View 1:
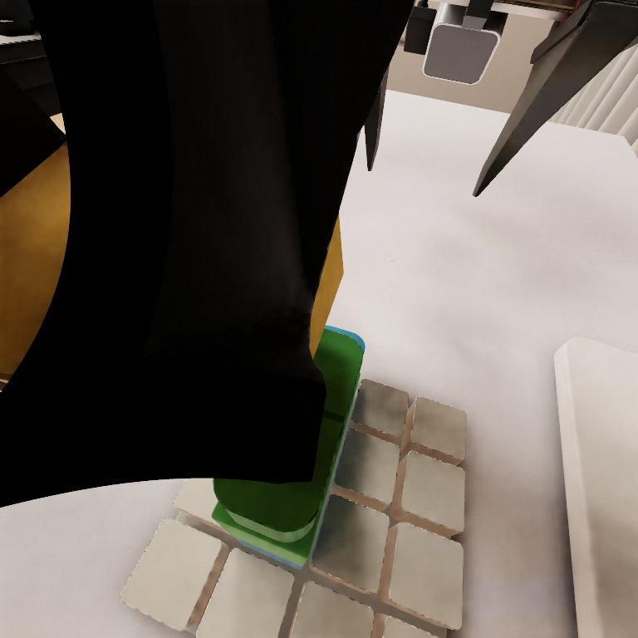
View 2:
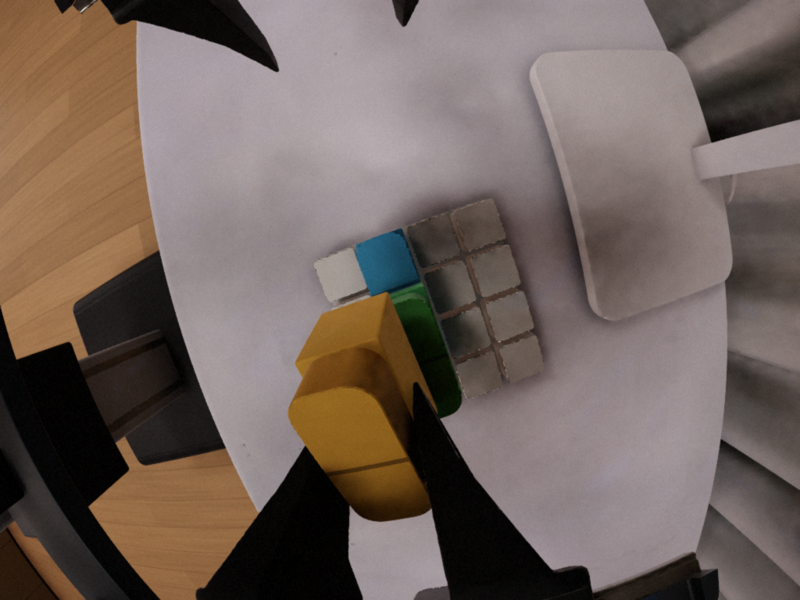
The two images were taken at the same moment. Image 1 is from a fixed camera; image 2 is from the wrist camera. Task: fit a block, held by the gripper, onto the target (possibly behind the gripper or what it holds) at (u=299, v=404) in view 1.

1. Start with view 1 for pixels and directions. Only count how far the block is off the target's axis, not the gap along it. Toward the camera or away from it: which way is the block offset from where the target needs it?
Away
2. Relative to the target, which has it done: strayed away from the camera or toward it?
away
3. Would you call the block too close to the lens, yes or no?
No
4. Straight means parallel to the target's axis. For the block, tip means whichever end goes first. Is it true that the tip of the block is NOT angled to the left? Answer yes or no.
yes
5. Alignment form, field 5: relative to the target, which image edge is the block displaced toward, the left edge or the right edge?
Left edge
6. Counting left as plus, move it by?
-9.1 mm
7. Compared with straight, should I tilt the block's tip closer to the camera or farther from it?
Closer to the camera.
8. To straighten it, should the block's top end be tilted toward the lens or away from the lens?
Away from the lens, 9 degrees.
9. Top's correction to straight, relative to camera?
9° away from the camera.
